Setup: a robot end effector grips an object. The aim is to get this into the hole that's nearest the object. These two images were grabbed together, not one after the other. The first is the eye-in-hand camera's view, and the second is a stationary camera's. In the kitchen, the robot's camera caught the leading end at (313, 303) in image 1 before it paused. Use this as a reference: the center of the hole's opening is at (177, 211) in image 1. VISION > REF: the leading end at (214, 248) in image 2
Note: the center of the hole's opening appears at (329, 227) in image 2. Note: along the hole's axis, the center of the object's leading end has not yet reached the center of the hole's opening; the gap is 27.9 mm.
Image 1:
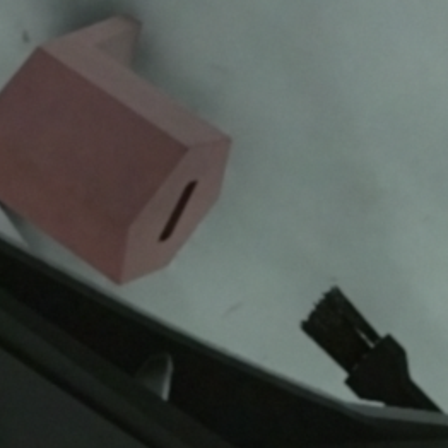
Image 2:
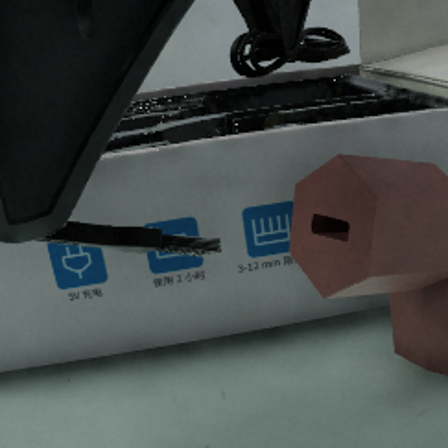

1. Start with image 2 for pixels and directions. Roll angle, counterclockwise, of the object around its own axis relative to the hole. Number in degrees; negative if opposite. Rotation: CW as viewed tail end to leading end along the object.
+15
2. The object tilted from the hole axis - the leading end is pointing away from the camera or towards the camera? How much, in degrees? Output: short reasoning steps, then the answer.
If it were straight, the object would be seen about 59° from end-on
It's seen about 69° from end-on
Its tail end leans 69 - 59 = 10° away from the camera, so its leading end points towards the camera
Answer: 10° towards
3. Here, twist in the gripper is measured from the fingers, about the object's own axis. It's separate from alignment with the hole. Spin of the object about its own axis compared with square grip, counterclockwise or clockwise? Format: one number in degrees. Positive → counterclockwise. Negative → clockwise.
+15
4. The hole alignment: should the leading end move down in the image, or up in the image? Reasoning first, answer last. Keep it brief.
Leading end at (214, 248), hole at (329, 227)
Gap along the axis ≈ 27.9 mm
Pushed straight in, it lands at (323, 245)
Its miss has a component of 17.7 px down in the image
Scale that way ≈ 4.59 px/mm
Offset = 17.7 / 4.59 = 3.9 mm
Answer: up
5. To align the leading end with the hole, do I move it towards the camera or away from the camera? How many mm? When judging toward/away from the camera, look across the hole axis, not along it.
2.2 mm towards
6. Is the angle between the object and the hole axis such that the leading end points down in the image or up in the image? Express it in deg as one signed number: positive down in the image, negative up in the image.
+6
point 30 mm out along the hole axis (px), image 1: (319, 310)
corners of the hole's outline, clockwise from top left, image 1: (187, 182), (199, 179), (168, 239), (155, 244)
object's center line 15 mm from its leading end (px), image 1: (374, 367)
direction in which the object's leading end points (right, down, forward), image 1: [-0.69, -0.70, 0.21]
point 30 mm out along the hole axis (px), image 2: (210, 227)
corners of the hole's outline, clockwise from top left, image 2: (312, 213), (350, 221), (348, 242), (310, 232)
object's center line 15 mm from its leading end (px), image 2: (140, 240)
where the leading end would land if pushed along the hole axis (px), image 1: (185, 214)
